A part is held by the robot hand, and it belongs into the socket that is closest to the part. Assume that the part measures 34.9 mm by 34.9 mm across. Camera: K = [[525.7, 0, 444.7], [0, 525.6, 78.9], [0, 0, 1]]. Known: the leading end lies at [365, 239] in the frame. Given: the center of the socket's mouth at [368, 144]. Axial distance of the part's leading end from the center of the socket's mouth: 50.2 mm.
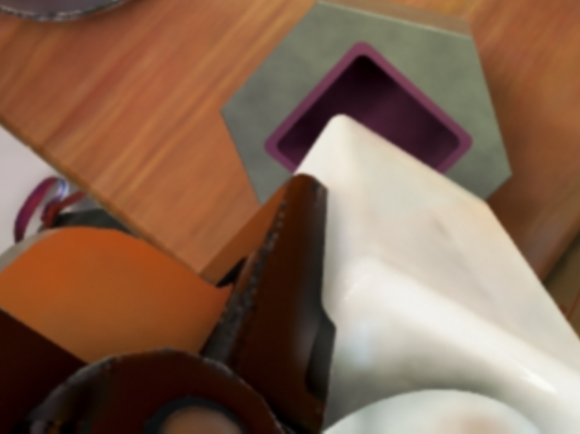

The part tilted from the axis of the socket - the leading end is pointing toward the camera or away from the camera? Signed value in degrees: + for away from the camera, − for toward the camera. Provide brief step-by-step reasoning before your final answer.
Leading end at [365, 239]
30 mm back along its center line: [379, 322]
If it were straight, that would be at [332, 367]
The difference has a component of 48.4 px toward the camera
At about 6.57 px/mm, that's 48.4 / 6.57 = 7.4 mm
Its back end leans asin(7.4 / 30) = 14° that way, so its leading end points away from the camera
Answer: 14

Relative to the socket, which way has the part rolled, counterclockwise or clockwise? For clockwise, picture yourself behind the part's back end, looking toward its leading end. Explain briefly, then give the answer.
Across its leading end, its midline runs from [282, 191] to [442, 283]
Matched to the socket, that would run from [291, 179] to [434, 294]
So it's rolled about 8° counterclockwise
Answer: Counterclockwise

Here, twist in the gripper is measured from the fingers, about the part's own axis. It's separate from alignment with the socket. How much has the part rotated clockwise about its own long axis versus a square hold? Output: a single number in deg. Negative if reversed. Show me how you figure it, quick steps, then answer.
Across its leading end, its midline runs from [282, 191] to [442, 283]
Square in the fingers, that would run from [292, 178] to [433, 296]
So it's rolled about 10° counterclockwise
Answer: -10

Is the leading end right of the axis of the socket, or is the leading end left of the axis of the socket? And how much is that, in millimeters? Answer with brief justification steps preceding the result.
Leading end at [365, 239], socket at [368, 144]
Gap along the axis ≈ 50.2 mm
Pushed straight in, it lands at [391, 139]
Its miss has a component of 20.1 px right
Scale that way ≈ 3.64 px/mm
Offset = 20.1 / 3.64 = 5.5 mm
Answer: Right, 5.5 mm

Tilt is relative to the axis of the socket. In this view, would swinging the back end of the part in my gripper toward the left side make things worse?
No

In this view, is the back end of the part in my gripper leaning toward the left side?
No

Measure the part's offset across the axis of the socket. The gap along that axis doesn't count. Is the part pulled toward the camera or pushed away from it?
pulled

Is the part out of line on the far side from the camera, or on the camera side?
On the camera side, 3.4 mm.
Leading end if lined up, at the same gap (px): [331, 246]
